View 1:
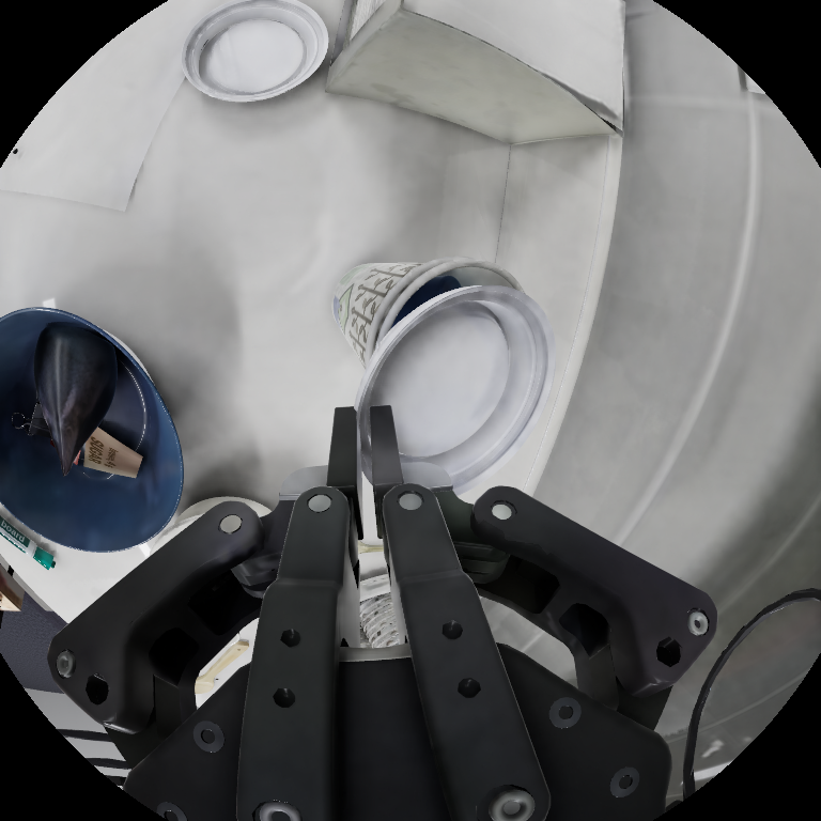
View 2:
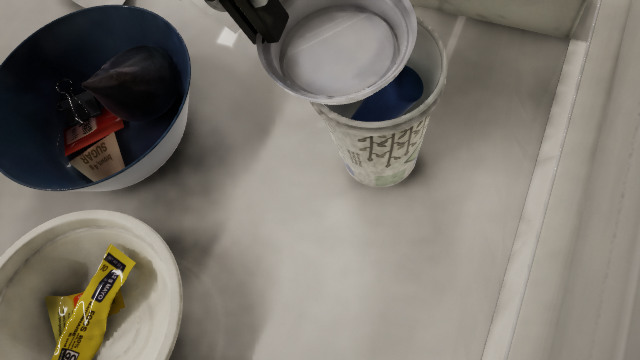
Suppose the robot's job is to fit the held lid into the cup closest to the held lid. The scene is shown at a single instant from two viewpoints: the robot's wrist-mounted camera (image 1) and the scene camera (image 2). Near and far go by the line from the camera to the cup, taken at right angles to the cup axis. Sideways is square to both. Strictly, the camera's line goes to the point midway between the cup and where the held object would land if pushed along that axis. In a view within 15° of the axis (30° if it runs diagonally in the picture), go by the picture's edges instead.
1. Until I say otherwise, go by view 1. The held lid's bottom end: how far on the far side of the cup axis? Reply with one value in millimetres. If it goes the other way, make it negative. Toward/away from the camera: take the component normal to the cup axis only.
-12.5

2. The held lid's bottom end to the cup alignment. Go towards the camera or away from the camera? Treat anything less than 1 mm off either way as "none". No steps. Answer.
away

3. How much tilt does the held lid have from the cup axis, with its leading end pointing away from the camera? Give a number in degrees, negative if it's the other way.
-1
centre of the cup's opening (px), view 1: (466, 357)
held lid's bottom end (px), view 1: (443, 385)
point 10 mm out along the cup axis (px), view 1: (479, 365)
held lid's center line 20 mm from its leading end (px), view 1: (473, 409)
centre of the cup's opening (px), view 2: (373, 63)
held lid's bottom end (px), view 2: (338, 52)
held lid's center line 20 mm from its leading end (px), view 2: (335, 30)
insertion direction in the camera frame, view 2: [0.14, 0.41, 0.90]
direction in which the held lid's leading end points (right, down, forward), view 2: [0.13, 0.40, 0.91]
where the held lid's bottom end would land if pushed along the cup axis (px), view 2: (340, 64)
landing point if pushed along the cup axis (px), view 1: (429, 374)
